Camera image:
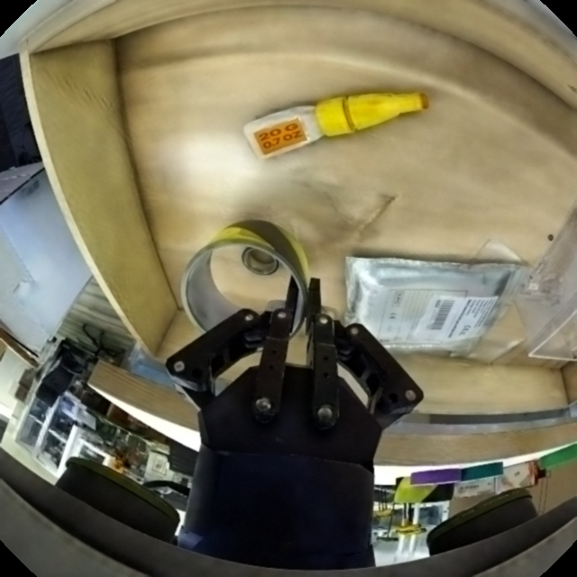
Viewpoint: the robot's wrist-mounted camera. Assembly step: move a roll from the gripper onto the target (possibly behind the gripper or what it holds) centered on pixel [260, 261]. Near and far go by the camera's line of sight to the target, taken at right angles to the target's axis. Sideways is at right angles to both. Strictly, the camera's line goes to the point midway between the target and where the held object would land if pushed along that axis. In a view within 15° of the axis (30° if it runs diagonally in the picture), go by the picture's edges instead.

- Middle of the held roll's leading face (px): x=255, y=270
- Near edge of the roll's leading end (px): x=275, y=223
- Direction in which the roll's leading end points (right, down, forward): [0.07, -0.46, 0.89]
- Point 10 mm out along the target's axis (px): x=256, y=269
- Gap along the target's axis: 20 mm
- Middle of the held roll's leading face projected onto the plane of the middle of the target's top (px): x=261, y=255
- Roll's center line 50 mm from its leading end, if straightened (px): x=236, y=319

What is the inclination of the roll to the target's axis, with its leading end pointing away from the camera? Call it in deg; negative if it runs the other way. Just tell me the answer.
21

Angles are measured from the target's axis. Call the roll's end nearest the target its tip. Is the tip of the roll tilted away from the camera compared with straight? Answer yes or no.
yes

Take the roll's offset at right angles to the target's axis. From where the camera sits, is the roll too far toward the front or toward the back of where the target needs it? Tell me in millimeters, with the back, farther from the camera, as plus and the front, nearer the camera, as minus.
-7 mm
